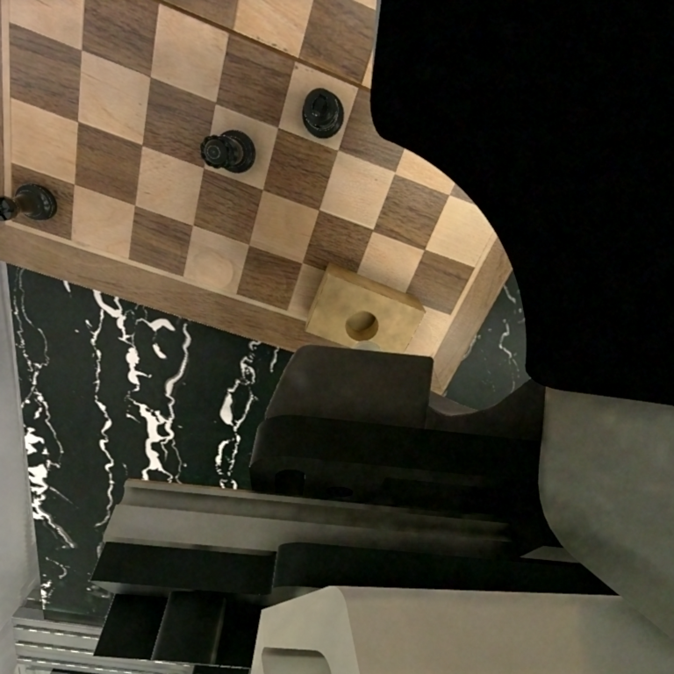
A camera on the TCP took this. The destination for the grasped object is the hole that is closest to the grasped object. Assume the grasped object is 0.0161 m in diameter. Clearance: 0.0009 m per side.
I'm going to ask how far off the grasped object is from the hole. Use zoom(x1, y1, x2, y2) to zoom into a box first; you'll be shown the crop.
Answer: zoom(320, 300, 420, 400)
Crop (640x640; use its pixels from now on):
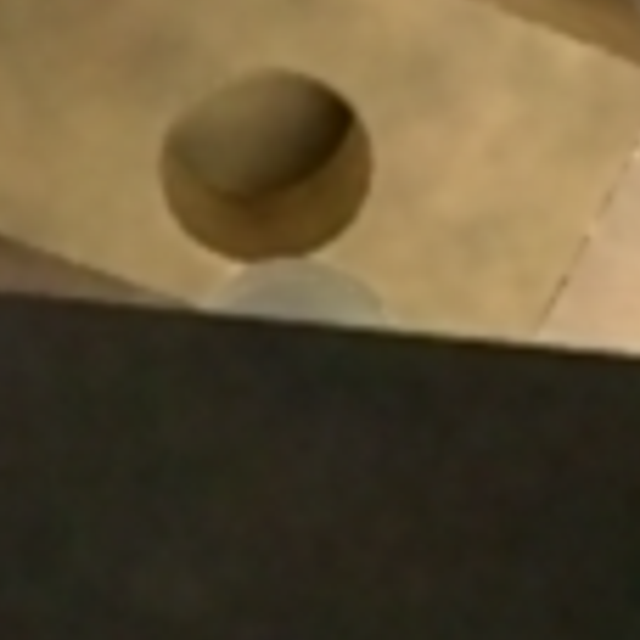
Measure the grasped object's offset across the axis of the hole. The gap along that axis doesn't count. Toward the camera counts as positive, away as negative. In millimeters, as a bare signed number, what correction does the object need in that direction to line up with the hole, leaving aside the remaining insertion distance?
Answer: 2
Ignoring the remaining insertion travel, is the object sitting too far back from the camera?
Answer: Yes.
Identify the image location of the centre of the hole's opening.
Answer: (266, 168)
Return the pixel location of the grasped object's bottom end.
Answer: (292, 360)
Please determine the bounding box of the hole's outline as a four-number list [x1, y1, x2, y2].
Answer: [160, 68, 373, 264]
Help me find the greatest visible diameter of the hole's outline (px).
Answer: 215 px
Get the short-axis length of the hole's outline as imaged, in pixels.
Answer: 196 px
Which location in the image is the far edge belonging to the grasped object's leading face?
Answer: (309, 462)
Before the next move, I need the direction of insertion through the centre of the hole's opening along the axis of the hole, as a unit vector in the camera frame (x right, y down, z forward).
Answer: [-0.01, -0.42, 0.91]
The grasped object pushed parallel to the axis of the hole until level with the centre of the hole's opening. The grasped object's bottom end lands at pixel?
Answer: (265, 188)
